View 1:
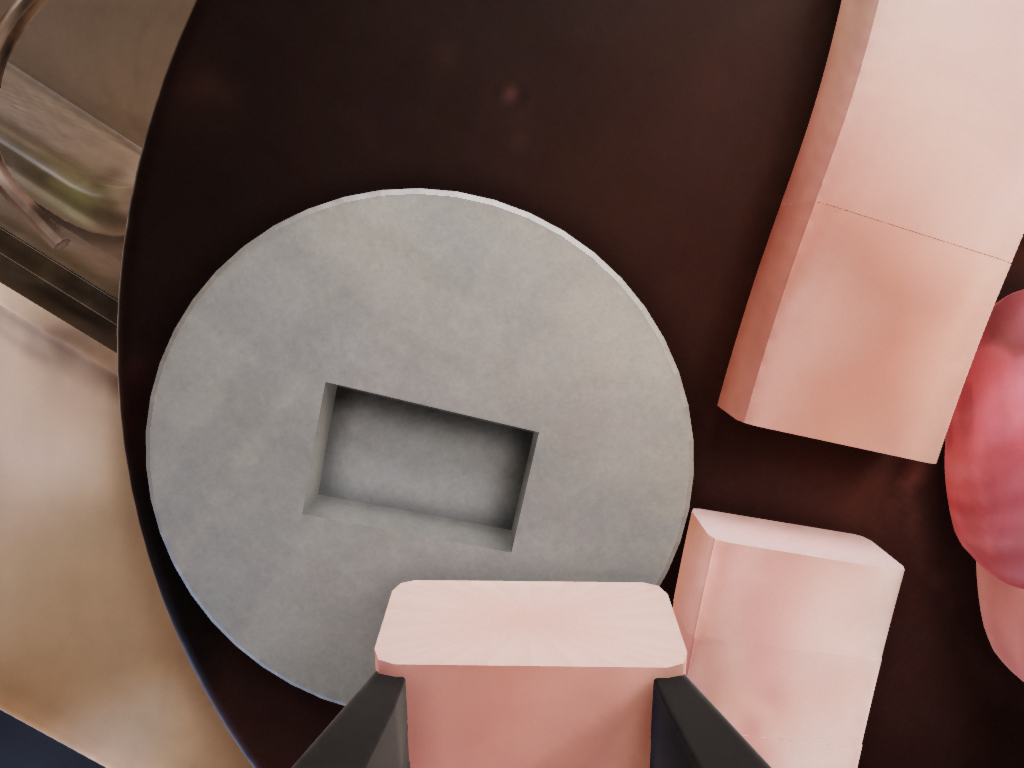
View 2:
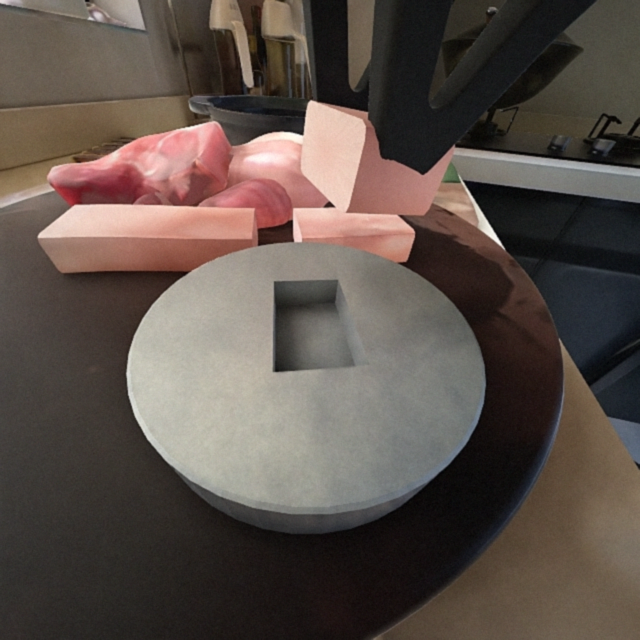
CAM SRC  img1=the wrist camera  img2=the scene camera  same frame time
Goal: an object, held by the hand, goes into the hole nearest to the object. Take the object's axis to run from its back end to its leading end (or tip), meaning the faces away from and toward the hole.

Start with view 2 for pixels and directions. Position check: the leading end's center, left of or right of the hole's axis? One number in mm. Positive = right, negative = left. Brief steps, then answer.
Leading end at [354, 192], hole at [313, 317]
Gap along the axis ≈ 29.7 mm
Pushed straight in, it lands at [342, 274]
Its miss has a component of 24.6 px right
Scale that way ≈ 2.86 px/mm
Offset = 24.6 / 2.86 = 8.6 mm
Answer: +8.6
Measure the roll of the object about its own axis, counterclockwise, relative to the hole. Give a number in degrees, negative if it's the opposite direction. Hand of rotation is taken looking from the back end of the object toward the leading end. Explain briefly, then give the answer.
Across its leading end, its midline runs from [317, 190] to [387, 194]
Matched to the hole, that would run from [315, 187] to [391, 198]
So it's rolled about 13° counterclockwise
Answer: +13
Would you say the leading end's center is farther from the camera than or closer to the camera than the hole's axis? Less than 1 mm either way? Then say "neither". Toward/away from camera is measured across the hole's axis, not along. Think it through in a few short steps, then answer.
View 2: leading end at [354, 192], hole at [313, 317]
View 1: leading end at [530, 651], hole at [419, 471]
Let g be the gap along the axis, d the offset away from view 2's camera, and s the offset to the right in view 2
s ≈ 8.6 mm
In view 2 it looks 39.1 mm out along the axis: 0.74 g + 0.67 d - 0.05 s = 39.1
In view 1 it looks 25.8 mm across the axis (right is positive): 1.0 d - 0.04 s = 25.8
Solving: g = 29.7 mm, d = 26.1 mm
Answer: farther
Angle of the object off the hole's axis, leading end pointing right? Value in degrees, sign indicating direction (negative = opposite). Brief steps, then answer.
Leading end at [354, 192]
10 mm back along its center line: [363, 155]
If it were straight, that would be at [360, 155]
The difference has a component of 3.8 px right
At about 3.53 px/mm, that's 3.8 / 3.53 = 1.1 mm
Its back end leans asin(1.1 / 10) = 6° that way, so its leading end points left
Answer: -6
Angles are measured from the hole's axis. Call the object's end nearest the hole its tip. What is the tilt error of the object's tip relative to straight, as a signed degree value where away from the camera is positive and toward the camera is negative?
-2°
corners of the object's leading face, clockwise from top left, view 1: [398, 579], [659, 577], [654, 719], [409, 720]
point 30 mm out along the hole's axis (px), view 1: [393, 531]
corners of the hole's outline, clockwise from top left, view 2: [271, 281], [340, 279], [369, 365], [272, 372]
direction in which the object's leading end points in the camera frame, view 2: [-0.17, 0.74, 0.65]
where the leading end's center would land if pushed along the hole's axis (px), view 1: [526, 568]
